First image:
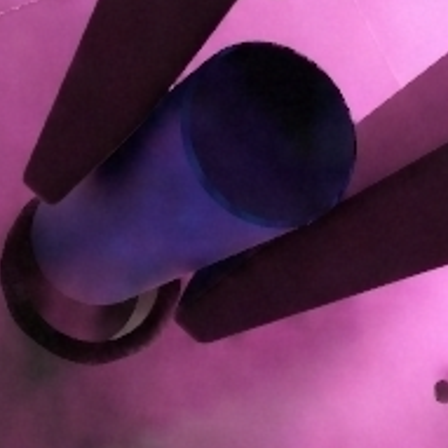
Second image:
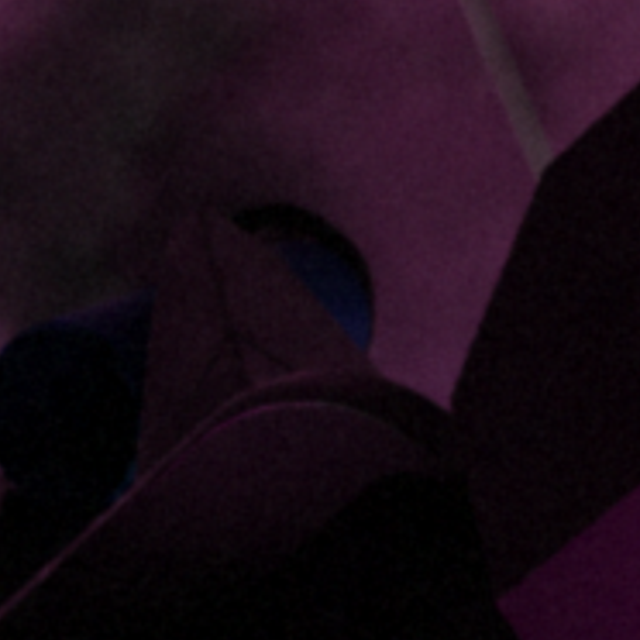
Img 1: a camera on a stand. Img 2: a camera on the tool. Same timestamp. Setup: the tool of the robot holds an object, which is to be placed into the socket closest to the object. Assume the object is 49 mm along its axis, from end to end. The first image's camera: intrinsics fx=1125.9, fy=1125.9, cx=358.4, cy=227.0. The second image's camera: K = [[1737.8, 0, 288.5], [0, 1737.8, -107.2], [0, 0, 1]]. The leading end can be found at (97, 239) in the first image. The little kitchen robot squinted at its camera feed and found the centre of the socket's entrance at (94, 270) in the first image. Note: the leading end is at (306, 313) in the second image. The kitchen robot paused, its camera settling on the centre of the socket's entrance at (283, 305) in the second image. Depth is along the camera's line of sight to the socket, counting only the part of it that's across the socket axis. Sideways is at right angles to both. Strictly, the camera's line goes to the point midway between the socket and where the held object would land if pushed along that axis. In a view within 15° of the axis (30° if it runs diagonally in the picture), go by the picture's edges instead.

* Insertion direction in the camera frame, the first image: [-0.51, 0.20, 0.83]
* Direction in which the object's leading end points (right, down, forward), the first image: [-0.49, 0.19, 0.85]
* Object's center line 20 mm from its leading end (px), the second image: (221, 349)
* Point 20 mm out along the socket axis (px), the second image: (200, 345)
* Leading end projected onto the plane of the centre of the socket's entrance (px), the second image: (312, 310)
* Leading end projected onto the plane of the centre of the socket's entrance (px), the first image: (92, 242)

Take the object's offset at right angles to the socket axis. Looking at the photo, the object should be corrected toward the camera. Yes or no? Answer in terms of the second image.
No

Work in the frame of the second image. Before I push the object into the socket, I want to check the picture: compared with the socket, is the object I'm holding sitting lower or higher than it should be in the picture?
lower

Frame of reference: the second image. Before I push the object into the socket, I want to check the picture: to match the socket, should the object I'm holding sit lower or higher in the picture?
higher

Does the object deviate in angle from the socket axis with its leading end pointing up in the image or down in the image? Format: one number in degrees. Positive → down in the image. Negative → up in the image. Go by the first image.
0

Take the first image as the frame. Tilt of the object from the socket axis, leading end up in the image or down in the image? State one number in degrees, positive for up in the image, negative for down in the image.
0
